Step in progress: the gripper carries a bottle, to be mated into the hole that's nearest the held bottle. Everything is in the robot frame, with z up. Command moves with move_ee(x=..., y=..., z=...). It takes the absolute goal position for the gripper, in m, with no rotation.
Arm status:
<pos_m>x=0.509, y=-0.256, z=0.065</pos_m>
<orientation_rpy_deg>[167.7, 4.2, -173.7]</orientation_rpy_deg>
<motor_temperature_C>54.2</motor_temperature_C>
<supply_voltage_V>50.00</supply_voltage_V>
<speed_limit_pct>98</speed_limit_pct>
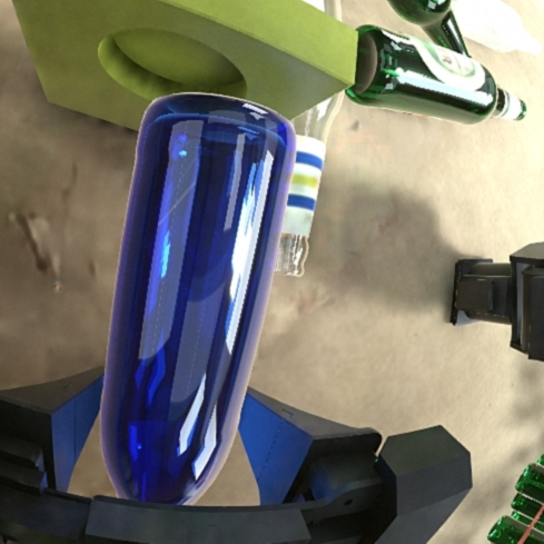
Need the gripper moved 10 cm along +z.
move_ee(x=0.509, y=-0.256, z=0.165)
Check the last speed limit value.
98%
